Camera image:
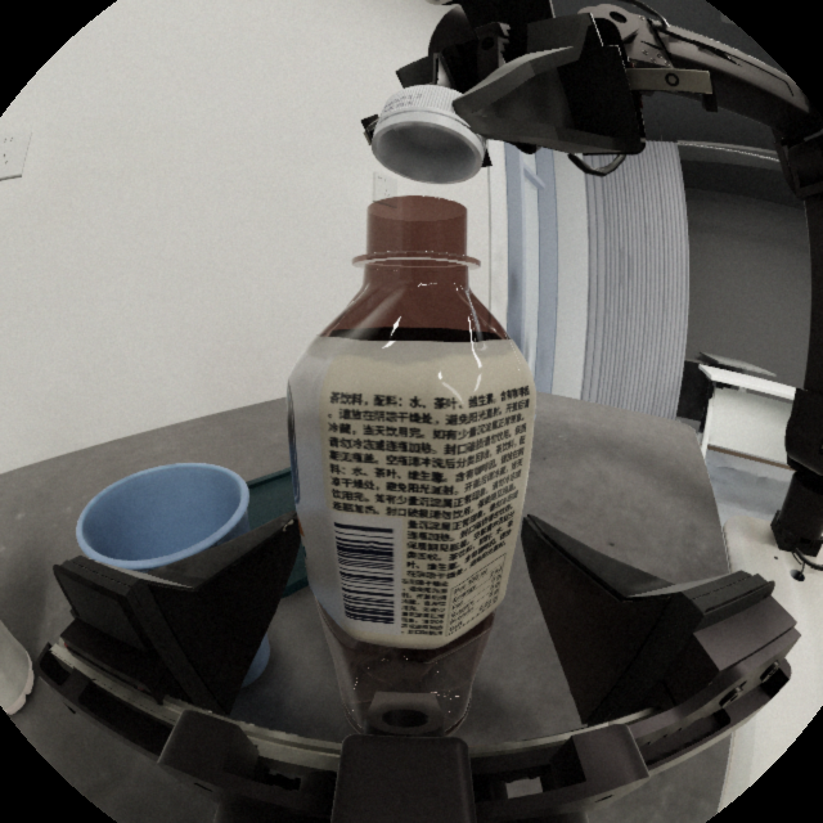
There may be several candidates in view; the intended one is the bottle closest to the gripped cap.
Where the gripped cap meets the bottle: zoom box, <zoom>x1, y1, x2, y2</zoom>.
<zoom>310, 70, 510, 270</zoom>
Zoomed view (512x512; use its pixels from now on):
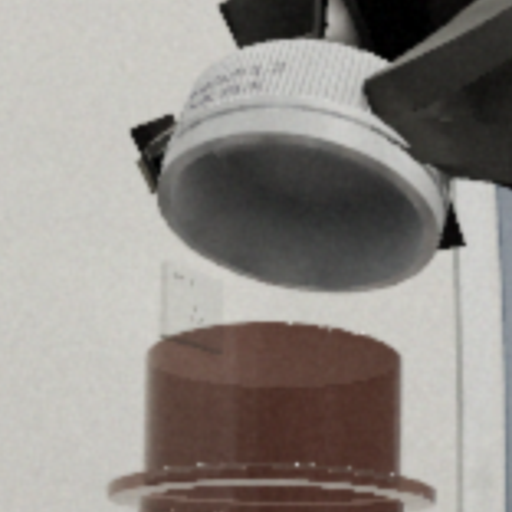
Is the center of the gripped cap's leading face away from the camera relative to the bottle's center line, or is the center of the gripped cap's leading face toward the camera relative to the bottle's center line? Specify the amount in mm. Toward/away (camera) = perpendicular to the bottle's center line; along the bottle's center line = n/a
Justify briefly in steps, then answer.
Lower end at (295, 222), bottle at (274, 358)
Gap along the axis ≈ 17.6 mm
Pushed straight on, it lands at (293, 372)
Its miss has a component of 14.4 px away from the camera
Scale that way ≈ 2.61 px/mm
Offset = 14.4 / 2.61 = 5.5 mm
Answer: Away, 5.5 mm
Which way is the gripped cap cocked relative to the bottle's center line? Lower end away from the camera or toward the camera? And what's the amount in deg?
Toward, 11°
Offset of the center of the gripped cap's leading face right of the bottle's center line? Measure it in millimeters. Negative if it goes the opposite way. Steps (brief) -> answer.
Lower end at (295, 222), bottle at (274, 358)
Gap along the axis ≈ 17.6 mm
Pushed straight on, it lands at (293, 372)
Its miss has a component of 19.7 px right
Scale that way ≈ 10.19 px/mm
Offset = 19.7 / 10.19 = 1.9 mm
Answer: +1.9
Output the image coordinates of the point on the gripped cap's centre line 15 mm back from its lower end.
(321, 126)
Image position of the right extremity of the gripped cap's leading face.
(437, 250)
